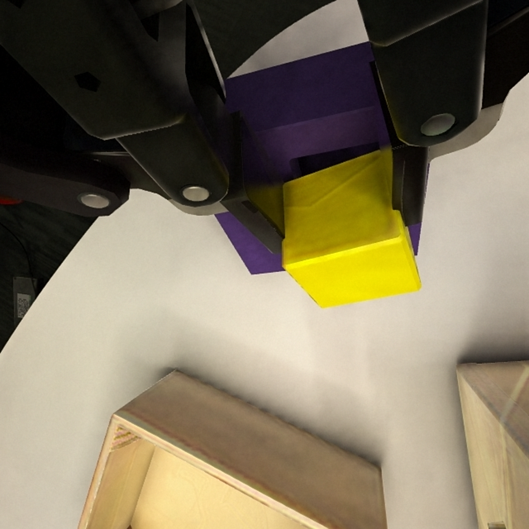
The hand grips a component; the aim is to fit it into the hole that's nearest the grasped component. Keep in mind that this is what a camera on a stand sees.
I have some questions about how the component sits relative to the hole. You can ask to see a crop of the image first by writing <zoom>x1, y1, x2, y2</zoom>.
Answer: <zoom>240, 110, 450, 320</zoom>
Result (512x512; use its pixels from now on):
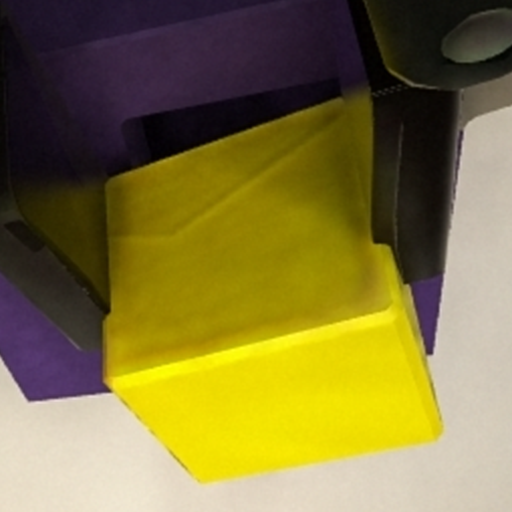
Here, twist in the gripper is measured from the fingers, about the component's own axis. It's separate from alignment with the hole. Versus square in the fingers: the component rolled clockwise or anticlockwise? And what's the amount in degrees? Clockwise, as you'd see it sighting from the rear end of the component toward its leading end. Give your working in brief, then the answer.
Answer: Across its leading end, its midline runs from (144, 243) to (377, 170)
Square in the fingers, that would run from (139, 234) to (379, 181)
So it's rolled about 7° anticlockwise
So: Anticlockwise, 7°
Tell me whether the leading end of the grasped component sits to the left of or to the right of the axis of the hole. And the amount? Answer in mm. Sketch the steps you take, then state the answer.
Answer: Leading end at (254, 209), hole at (263, 182)
Gap along the axis ≈ 4.6 mm
Pushed straight in, it lands at (251, 182)
Its miss has a component of 12.1 px to the left
Scale that way ≈ 7.97 px/mm
Offset = 12.1 / 7.97 = 1.5 mm
So: Left, 1.5 mm
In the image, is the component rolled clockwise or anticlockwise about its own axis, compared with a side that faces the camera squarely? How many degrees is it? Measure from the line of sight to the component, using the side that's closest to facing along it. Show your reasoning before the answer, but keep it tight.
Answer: Across its leading end, its midline runs from (144, 243) to (377, 170)
Square to the camera, that would run from (137, 227) to (380, 189)
So it's rolled about 13° anticlockwise
So: Anticlockwise, 13°
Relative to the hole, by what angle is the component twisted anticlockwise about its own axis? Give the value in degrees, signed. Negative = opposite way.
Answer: +12
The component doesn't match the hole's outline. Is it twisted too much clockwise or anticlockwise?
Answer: anticlockwise
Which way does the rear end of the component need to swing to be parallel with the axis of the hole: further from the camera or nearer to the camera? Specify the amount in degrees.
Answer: Nearer, 1°
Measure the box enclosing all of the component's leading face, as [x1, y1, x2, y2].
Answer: [99, 87, 398, 298]
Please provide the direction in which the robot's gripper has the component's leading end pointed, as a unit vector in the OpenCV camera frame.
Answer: [0.03, -0.85, 0.52]
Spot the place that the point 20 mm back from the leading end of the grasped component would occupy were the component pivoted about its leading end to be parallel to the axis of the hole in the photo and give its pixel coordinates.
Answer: (269, 339)
